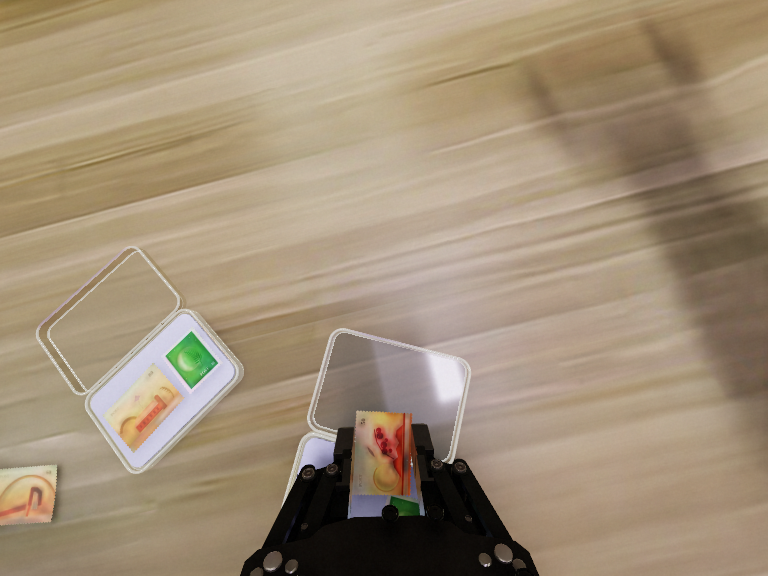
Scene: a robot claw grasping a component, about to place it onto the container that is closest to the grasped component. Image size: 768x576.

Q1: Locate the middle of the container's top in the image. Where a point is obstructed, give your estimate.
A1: [375, 449]

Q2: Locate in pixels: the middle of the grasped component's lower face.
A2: [382, 452]

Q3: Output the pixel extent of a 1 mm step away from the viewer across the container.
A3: 2.0

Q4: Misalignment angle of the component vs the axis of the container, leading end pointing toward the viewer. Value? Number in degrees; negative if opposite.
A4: -3

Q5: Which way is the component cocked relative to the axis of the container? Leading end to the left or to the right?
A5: Left

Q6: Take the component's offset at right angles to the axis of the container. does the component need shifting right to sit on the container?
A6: no

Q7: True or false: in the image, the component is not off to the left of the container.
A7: True
